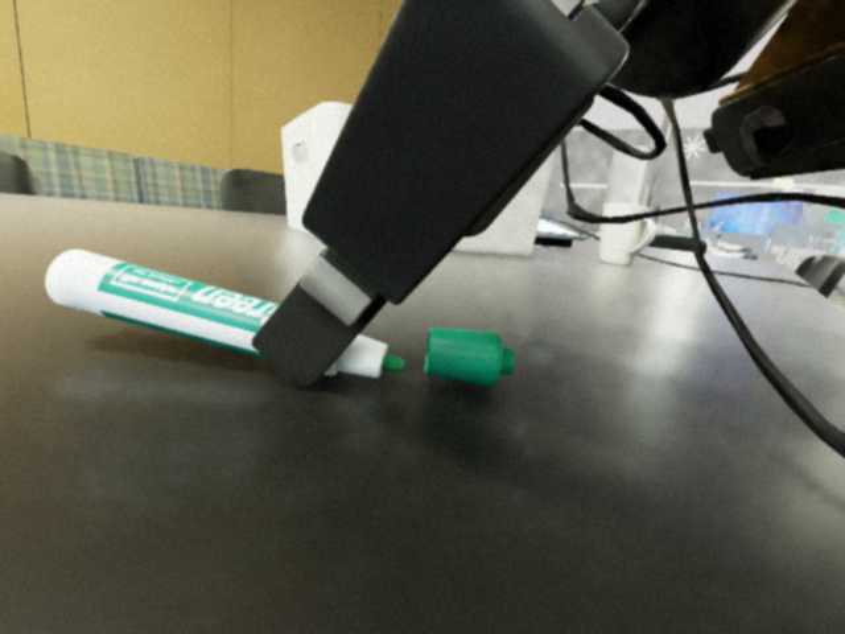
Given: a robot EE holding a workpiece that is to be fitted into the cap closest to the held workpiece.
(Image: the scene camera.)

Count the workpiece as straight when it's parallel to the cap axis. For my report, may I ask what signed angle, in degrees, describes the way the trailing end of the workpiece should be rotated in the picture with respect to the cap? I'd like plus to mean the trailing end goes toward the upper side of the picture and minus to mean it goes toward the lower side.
-9°
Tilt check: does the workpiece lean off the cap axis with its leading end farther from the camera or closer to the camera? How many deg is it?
Closer, 1°
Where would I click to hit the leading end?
(404, 367)
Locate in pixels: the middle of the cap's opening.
(427, 350)
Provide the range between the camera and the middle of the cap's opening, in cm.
13.8 cm
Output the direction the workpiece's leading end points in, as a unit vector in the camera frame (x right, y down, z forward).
[0.97, 0.26, -0.02]
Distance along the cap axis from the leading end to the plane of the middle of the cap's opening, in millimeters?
7 mm
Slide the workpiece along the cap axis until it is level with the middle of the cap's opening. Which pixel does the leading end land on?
(426, 369)
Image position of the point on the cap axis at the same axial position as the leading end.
(406, 348)
